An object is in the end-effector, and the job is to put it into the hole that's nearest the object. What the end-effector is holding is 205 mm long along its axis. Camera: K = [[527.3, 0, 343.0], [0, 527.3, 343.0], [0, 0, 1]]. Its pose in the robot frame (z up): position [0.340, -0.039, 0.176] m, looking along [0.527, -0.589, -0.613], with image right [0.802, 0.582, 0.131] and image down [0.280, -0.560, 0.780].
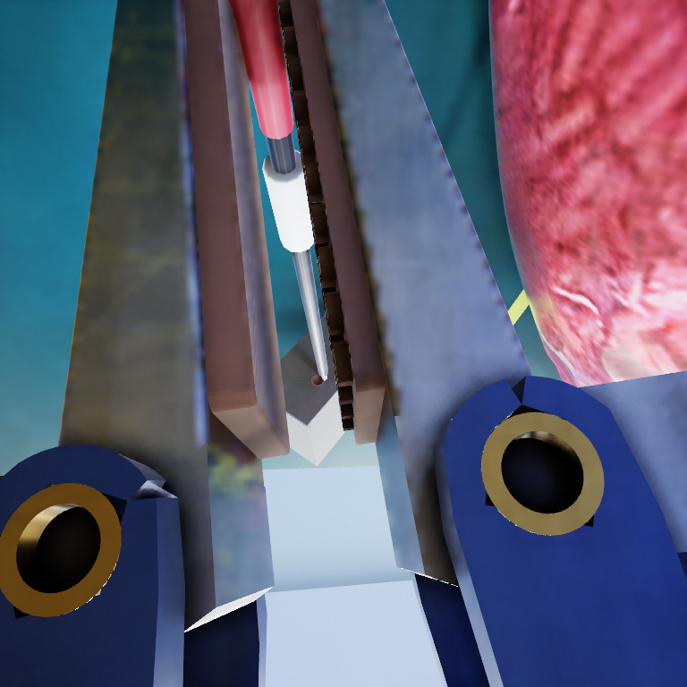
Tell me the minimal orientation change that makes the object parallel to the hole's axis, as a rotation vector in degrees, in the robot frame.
[-15, -13, 0]
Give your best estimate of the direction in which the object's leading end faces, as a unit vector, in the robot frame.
[0.60, -0.73, -0.34]
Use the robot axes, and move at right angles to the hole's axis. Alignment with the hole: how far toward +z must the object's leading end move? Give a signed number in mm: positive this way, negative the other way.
-0.1
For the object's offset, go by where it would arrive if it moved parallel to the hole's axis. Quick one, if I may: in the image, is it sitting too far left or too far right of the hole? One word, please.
right
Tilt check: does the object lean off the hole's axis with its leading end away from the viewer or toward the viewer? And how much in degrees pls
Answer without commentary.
away, 20°
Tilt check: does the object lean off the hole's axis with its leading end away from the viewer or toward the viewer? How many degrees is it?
away, 20°
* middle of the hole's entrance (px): [317, 380]
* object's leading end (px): [324, 377]
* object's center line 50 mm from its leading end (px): [317, 340]
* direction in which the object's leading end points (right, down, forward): [0.01, 0.31, 0.95]
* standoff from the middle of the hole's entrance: 1.1 mm
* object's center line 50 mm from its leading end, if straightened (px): [310, 298]
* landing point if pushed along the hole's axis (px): [324, 379]
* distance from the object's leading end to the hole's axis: 3.0 mm
